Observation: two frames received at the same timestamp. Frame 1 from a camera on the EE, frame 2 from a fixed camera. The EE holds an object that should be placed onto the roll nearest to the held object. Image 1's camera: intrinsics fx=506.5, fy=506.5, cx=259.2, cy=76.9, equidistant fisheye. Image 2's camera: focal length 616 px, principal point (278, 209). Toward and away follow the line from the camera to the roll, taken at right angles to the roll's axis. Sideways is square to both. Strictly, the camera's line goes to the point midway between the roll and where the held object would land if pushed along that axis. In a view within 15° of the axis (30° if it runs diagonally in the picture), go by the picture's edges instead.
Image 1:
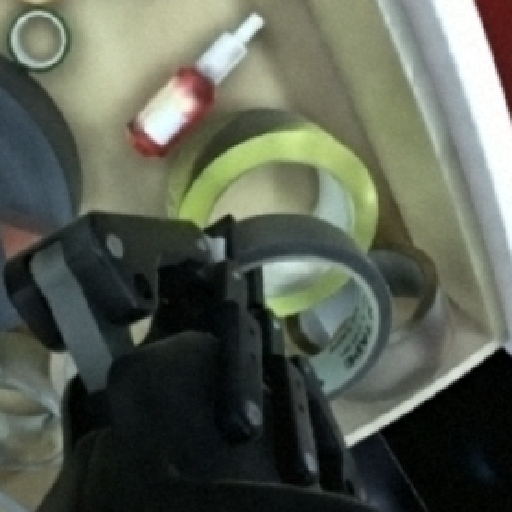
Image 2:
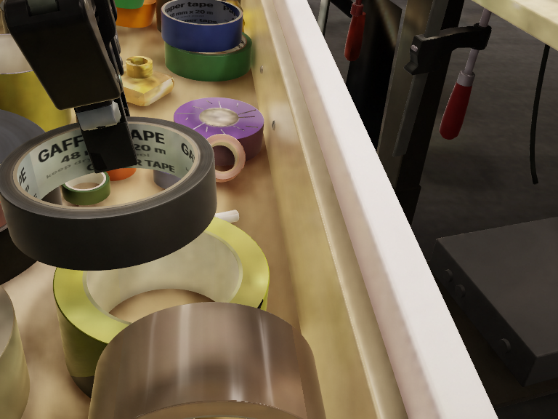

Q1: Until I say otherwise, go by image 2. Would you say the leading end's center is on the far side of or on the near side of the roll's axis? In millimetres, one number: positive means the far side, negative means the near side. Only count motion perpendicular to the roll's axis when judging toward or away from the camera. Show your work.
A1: Image 2: leading end at (116, 208), roll at (164, 270)
Image 1: leading end at (273, 307), roll at (281, 232)
Let g be the gap along the axis, d the offset away from image 2's camera, and s the offset to the right in image 2
s ≈ -20.7 mm
In image 2 it looks 29.8 mm out along the axis: 0.75 g + 0.66 d + 0.03 s = 29.8
In image 1 it looks 26.9 mm out along the axis: 0.52 g - 0.85 d - 0.07 s = 26.9
Solving: g = 43.5 mm, d = -3.3 mm
=> -3.3
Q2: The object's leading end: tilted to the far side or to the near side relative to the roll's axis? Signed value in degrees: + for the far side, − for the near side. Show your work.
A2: Leading end at (116, 208)
20 mm back along its center line: (109, 170)
If it were straight, that would be at (112, 171)
The difference has a component of 1.6 px to the far side
At about 1.22 px/mm, that's 1.6 / 1.22 = 1.3 mm
Its back end leans asin(1.3 / 20) = 4° that way, so its leading end points to the near side
=> -4
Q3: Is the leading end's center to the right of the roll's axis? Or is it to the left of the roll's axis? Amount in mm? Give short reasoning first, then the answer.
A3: Leading end at (116, 208), roll at (164, 270)
Gap along the axis ≈ 43.5 mm
Pushed straight on, it lands at (123, 278)
Its miss has a component of 41.8 px left
Scale that way ≈ 2.02 px/mm
Offset = 41.8 / 2.02 = 20.7 mm
=> Left, 20.7 mm
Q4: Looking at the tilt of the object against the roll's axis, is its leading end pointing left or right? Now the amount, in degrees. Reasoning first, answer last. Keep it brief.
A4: Leading end at (116, 208)
20 mm back along its center line: (109, 170)
If it were straight, that would be at (112, 171)
The difference has a component of 2.8 px left
At about 2.34 px/mm, that's 2.8 / 2.34 = 1.2 mm
Its back end leans asin(1.2 / 20) = 3° that way, so its leading end points right
=> Right, 3 deg
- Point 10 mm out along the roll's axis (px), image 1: (287, 241)
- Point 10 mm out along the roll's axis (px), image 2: (163, 255)
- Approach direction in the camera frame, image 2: [-0.08, 0.81, 0.59]
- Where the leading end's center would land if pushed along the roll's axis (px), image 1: (251, 259)
